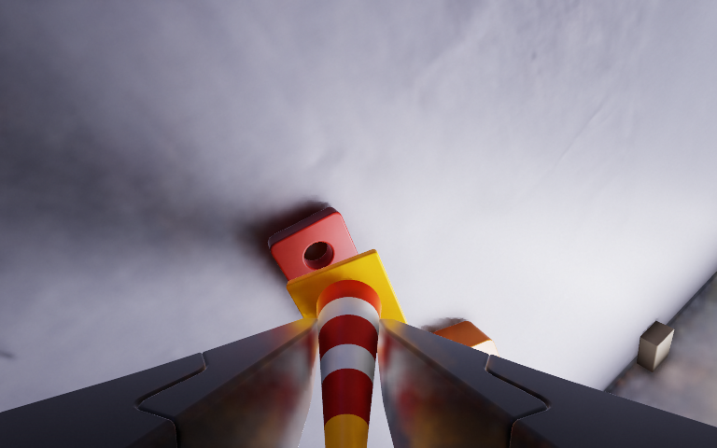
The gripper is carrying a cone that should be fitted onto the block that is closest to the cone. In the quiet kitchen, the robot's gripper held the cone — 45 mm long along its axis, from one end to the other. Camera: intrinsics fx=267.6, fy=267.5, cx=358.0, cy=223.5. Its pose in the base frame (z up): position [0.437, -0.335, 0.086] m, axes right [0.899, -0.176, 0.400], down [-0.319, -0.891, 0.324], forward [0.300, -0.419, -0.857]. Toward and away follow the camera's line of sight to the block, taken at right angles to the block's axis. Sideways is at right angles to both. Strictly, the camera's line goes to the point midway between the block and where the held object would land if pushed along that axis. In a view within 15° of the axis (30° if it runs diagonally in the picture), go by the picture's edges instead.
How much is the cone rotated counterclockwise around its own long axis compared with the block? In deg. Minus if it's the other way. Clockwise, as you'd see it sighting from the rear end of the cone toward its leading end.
0
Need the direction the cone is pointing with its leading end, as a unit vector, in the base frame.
[0.37, -0.10, -0.92]
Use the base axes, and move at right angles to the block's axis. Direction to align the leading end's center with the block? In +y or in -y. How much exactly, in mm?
0.0 mm
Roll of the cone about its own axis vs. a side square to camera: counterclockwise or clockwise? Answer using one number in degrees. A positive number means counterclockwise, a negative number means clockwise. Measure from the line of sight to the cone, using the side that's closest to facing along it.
24
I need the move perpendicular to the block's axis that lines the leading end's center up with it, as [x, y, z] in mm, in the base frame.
[-0.7, 0.0, 0.0]
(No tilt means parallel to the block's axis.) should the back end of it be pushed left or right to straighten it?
right
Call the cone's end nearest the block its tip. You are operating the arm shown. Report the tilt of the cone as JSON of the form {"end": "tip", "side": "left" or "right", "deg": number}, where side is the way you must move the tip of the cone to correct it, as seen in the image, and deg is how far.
{"end": "tip", "side": "left", "deg": 19}
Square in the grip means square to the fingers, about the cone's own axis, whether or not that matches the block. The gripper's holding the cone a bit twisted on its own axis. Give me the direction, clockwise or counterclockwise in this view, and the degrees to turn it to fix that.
Clockwise, 24°
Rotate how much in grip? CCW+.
-24°
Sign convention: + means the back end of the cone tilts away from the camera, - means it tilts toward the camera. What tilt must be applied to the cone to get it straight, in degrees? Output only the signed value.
+12
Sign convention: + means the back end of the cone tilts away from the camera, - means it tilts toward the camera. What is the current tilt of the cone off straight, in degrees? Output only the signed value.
-12
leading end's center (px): [349, 302]
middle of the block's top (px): [330, 277]
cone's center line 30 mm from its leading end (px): [347, 394]
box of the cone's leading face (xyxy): [286, 247, 407, 351]
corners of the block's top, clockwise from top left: [266, 248], [339, 209], [379, 299], [323, 335]
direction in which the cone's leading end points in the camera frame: [-0.02, -0.32, 0.95]
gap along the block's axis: 16.0 mm
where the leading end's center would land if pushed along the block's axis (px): [332, 276]
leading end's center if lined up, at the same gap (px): [347, 303]
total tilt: 23°
